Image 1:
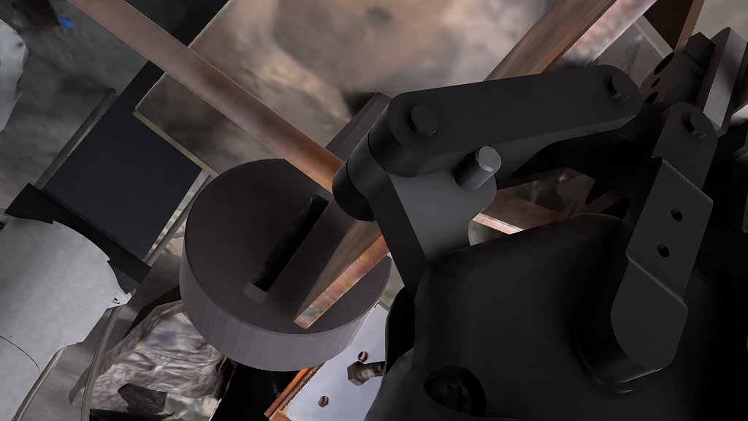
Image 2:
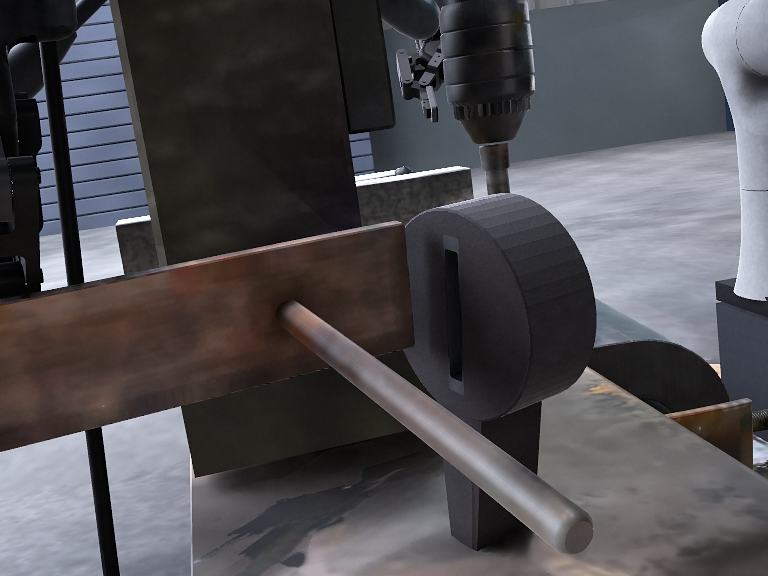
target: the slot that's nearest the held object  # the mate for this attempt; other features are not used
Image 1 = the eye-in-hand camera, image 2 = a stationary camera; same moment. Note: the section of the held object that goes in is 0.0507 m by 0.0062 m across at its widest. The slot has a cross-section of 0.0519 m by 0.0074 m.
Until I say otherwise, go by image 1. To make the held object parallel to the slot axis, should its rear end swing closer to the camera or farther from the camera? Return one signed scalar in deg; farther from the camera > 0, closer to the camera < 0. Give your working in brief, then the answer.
Leading end at (328, 276)
50 mm back along its center line: (387, 214)
If it were straight, that would be at (362, 200)
The difference has a component of 1.4 px closer to the camera
At about 2.38 px/mm, that's 1.4 / 2.38 = 0.6 mm
Its rear end leans asin(0.6 / 50) = 1° that way, so its leading end points farther from the camera
=> 1

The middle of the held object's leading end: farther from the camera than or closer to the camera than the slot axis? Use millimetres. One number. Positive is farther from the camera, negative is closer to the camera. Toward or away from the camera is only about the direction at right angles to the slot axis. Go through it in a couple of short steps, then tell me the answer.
Image 1: leading end at (328, 276), slot at (292, 240)
Image 2: leading end at (407, 284), slot at (453, 316)
Let g be the gap along the axis, d the offset away from image 1's camera, and s the offset to the right in image 1
s ≈ 18.2 mm
In image 1 it looks -8.6 mm out along the axis: 0.56 g + 0.83 d - 0.05 s = -8.6
In image 2 it looks 13.2 mm out along the axis: 0.8 g + 0.15 d + 0.58 s = 13.2
Solving: g = 5.8 mm, d = -13.2 mm
=> -13.2

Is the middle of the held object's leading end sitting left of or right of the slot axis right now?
Right

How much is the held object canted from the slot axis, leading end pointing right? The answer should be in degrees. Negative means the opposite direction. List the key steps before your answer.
Leading end at (328, 276)
50 mm back along its center line: (387, 214)
If it were straight, that would be at (362, 200)
The difference has a component of 28.0 px right
At about 3.05 px/mm, that's 28.0 / 3.05 = 9.2 mm
Its rear end leans asin(9.2 / 50) = 11° that way, so its leading end points left
=> -11
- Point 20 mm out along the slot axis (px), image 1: (301, 211)
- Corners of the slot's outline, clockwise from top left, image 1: (315, 193), (330, 201), (266, 292), (249, 282)
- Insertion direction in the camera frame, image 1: [-0.27, 0.56, 0.78]
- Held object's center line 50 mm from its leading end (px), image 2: (287, 311)
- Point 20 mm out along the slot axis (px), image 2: (412, 329)
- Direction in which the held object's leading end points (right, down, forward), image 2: [0.90, -0.20, 0.39]
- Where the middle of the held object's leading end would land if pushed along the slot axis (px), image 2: (419, 280)
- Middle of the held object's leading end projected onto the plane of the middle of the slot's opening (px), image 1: (325, 283)

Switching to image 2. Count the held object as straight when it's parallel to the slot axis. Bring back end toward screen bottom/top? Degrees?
Toward screen bottom, 3°

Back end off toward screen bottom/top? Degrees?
Toward screen top, 3°
